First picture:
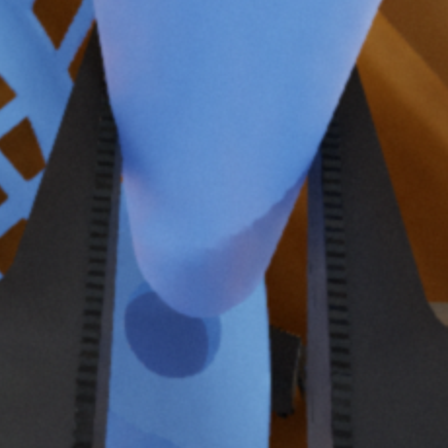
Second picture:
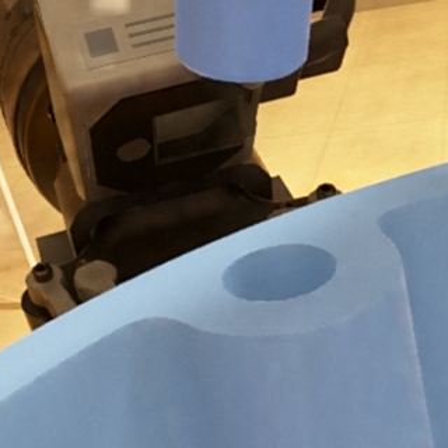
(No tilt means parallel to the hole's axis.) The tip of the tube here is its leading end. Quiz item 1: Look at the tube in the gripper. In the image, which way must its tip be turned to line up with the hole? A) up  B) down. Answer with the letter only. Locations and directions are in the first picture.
B
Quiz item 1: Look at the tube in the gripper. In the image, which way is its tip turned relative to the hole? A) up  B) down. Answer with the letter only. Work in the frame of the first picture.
A
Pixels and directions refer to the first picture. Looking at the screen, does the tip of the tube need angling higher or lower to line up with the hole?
Lower
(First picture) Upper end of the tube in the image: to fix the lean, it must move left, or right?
right
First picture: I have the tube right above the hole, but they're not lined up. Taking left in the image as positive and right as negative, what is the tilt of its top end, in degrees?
10°
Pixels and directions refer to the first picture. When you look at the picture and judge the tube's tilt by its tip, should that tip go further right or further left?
The tip should go further left.
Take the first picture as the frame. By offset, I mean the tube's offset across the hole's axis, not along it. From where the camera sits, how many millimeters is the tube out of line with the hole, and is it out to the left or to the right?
1.2 mm, to the left
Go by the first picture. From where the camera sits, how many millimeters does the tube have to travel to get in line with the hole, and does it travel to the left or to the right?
1.2 mm, to the right
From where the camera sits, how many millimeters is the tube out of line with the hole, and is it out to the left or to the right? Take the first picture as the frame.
1.2 mm, to the left
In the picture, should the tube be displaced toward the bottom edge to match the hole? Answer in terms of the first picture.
Yes
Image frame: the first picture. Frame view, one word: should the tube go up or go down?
down
